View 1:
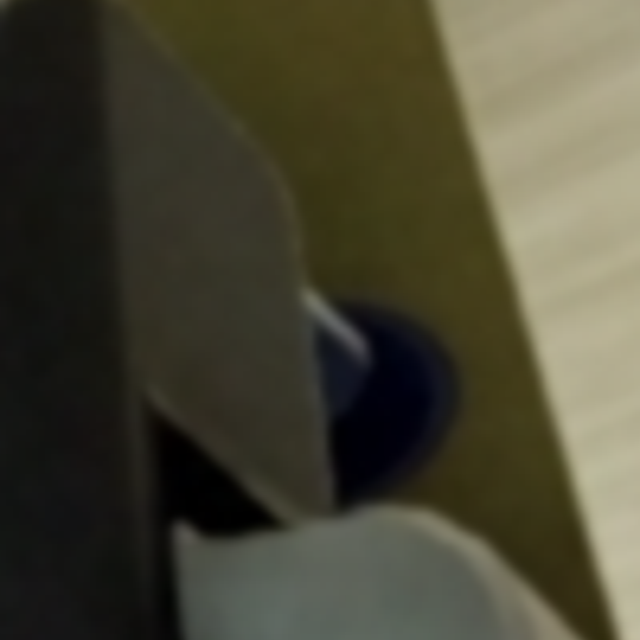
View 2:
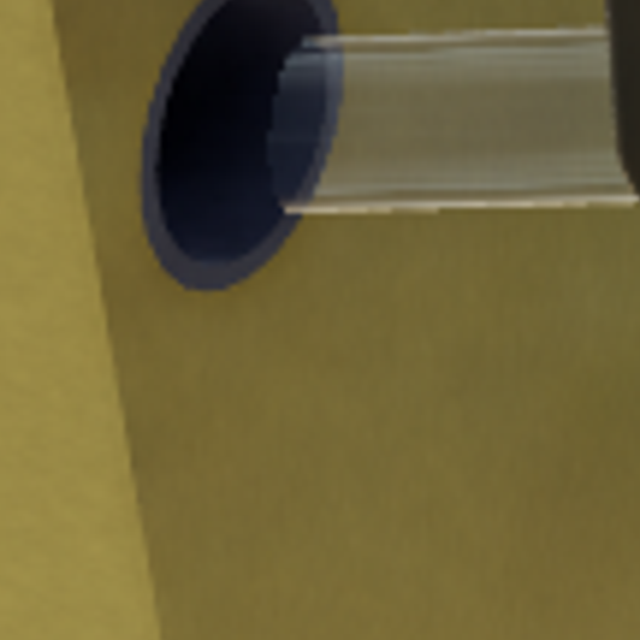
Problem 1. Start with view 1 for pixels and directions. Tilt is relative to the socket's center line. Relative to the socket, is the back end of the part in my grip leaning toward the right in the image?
No
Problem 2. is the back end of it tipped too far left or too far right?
left
